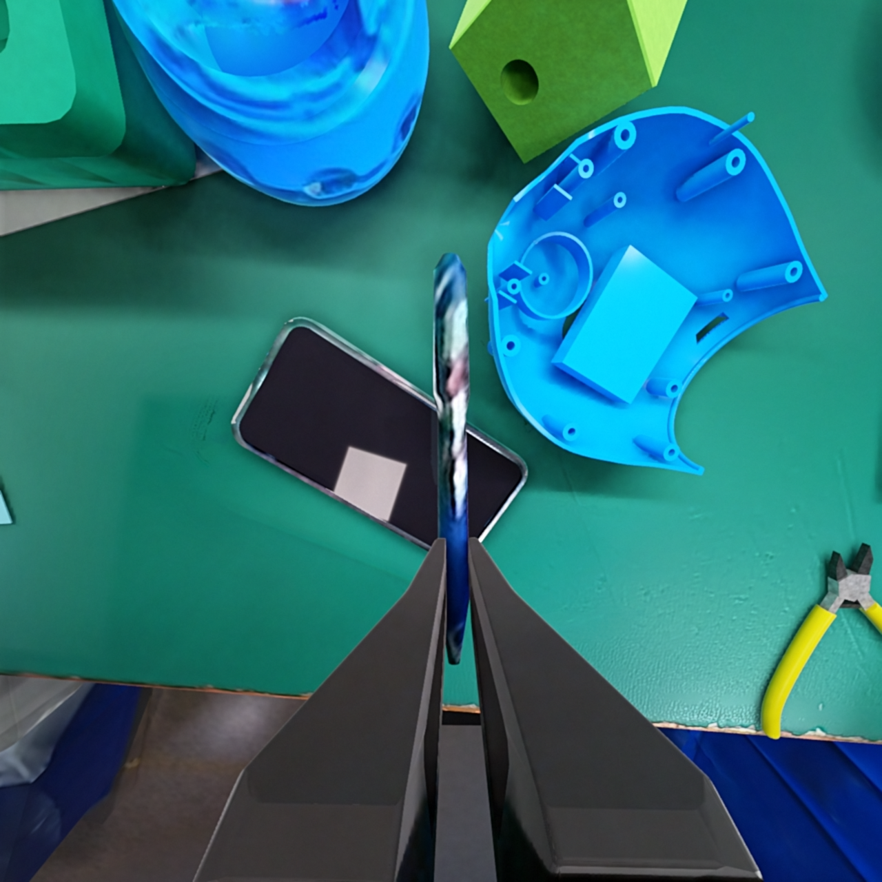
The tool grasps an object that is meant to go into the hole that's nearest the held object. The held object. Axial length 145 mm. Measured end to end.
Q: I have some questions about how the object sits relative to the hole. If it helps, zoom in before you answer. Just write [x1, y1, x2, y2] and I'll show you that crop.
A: [220, 0, 660, 440]
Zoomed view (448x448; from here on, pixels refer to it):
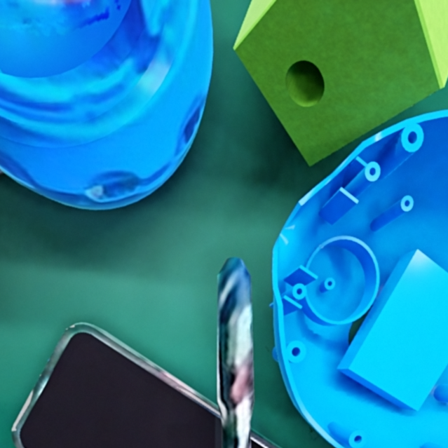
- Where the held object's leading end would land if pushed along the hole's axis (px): (304, 76)
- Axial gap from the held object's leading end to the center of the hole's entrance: 74 mm
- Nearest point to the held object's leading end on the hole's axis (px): (236, 265)
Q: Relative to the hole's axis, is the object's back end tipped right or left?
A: Right
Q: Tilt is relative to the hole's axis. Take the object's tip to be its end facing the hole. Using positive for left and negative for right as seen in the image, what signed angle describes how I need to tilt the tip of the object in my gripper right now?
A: -21°
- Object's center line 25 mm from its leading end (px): (235, 329)
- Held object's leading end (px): (234, 261)
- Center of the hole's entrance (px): (304, 84)
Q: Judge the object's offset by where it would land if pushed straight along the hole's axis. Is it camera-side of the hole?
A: Yes.
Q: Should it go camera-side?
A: No.
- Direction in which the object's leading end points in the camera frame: [-0.01, -1.00, 0.04]
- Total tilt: 21°
